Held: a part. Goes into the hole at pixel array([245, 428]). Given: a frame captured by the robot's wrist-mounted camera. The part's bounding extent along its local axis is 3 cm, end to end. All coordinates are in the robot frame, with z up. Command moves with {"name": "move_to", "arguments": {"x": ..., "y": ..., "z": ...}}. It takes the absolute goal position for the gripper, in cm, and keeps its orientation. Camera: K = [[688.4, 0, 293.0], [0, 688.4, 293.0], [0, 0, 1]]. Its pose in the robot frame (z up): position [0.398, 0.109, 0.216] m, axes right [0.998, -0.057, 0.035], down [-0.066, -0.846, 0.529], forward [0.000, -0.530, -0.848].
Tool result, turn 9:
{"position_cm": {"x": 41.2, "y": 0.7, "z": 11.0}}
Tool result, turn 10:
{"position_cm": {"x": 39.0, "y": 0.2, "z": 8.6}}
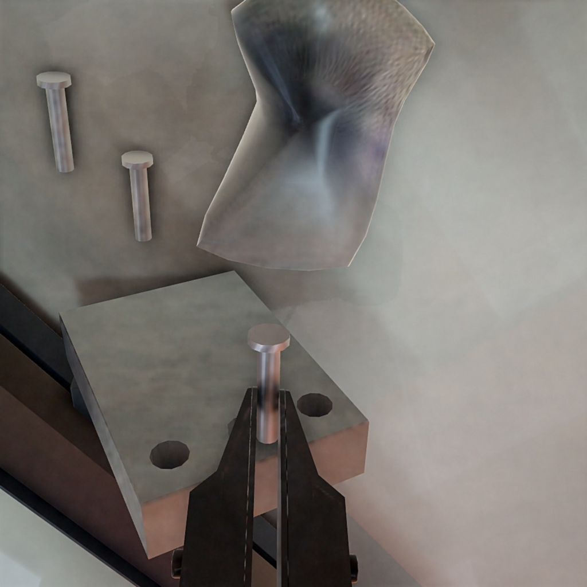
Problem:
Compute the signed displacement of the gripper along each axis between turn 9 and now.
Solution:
{"x": -2.2, "y": -0.5, "z": -2.4}

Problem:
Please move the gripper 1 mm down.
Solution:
{"name": "move_to", "arguments": {"x": 39.0, "y": 0.2, "z": 8.5}}

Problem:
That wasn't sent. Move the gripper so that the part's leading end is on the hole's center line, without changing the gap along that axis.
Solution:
{"name": "move_to", "arguments": {"x": 38.4, "y": 0.2, "z": 8.0}}
